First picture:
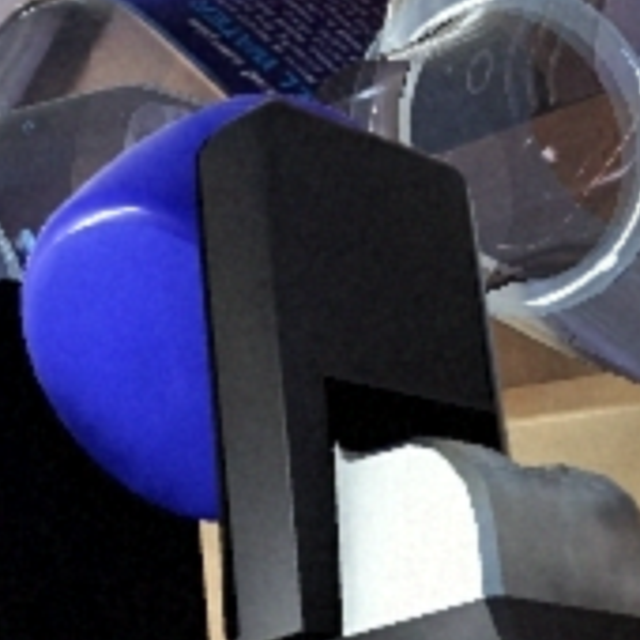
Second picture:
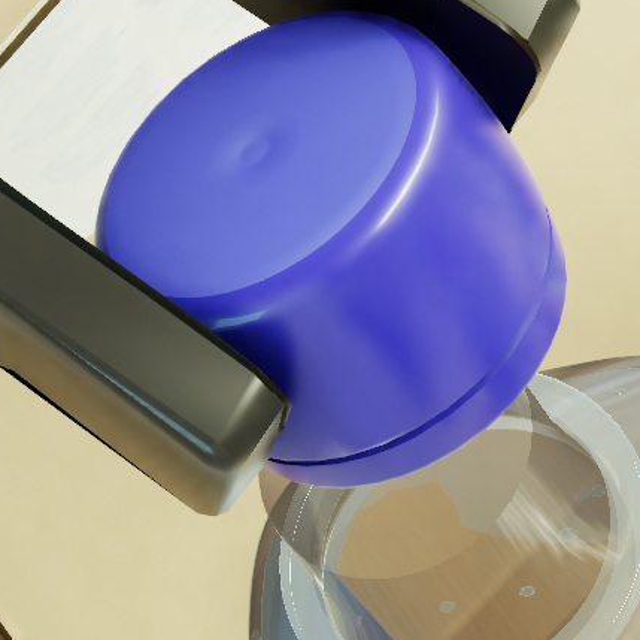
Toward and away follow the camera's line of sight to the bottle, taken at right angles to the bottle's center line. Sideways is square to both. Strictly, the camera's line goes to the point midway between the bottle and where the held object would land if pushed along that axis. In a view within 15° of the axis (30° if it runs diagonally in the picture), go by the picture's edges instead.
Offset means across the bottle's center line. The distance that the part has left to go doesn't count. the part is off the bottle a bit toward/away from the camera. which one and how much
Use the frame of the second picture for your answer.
away, 3.5 mm

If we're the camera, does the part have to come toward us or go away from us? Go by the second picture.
toward us

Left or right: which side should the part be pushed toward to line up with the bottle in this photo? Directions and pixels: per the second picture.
left

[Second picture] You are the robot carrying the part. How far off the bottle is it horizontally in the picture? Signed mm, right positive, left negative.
+5.2 mm

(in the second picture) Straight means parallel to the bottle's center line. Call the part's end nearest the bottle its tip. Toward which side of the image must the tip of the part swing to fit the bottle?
Left

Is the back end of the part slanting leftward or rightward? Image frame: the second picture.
It slants leftward.

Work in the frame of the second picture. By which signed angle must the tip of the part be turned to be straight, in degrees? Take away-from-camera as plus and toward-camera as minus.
+11.8°

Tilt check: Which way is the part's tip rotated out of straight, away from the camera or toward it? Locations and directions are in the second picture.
The tip is rotated 11.8° toward the camera.
